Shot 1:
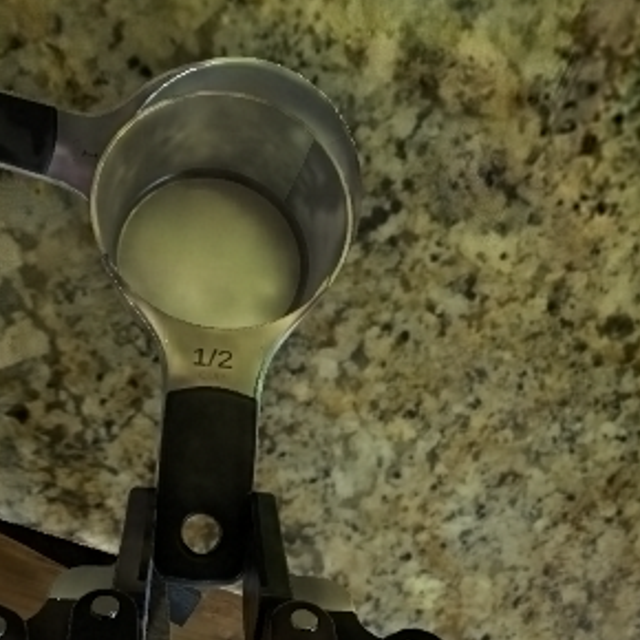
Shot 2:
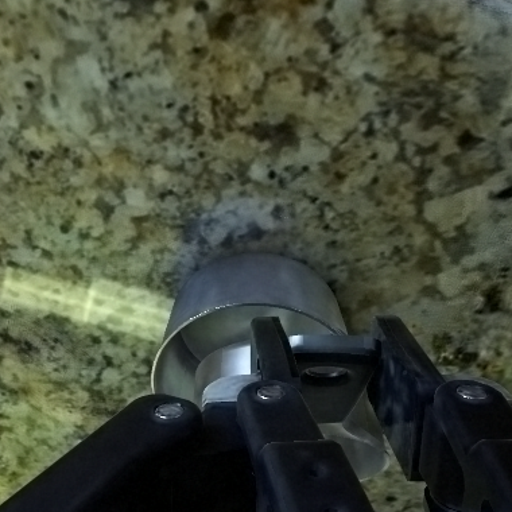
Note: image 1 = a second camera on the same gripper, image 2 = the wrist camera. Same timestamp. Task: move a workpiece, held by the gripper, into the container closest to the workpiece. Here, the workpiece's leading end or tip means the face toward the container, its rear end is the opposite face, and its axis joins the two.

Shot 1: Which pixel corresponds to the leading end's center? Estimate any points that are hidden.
(210, 261)
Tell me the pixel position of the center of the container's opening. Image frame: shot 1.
(237, 198)
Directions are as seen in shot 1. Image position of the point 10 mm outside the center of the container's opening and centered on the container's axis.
(242, 196)
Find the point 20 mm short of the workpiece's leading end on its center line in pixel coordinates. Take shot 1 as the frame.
(217, 232)
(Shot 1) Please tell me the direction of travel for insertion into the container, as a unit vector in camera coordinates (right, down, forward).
[-0.10, -0.25, 0.96]
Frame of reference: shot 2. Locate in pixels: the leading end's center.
(281, 372)
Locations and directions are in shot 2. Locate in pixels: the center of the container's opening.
(255, 388)
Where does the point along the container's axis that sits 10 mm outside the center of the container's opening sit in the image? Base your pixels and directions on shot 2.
(255, 405)
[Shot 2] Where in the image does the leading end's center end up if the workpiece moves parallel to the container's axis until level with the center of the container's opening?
(279, 349)
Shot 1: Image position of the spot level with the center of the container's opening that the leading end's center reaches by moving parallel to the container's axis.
(206, 261)
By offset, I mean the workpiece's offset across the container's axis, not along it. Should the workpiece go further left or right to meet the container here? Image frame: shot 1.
right
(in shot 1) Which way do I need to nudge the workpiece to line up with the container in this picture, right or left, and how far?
Right, 11 mm
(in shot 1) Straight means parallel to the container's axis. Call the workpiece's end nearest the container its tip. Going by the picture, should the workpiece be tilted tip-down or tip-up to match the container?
tip-up
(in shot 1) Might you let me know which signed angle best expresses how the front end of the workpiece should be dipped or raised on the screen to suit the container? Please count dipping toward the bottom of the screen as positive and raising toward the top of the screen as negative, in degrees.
-25°
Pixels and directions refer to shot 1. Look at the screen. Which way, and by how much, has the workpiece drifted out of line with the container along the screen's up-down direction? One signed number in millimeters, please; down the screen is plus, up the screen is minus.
+20 mm
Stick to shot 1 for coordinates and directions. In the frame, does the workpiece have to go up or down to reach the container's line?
It has to go up in the frame.
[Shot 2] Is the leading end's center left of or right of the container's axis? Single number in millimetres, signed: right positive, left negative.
10
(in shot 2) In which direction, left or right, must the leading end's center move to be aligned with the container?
Left
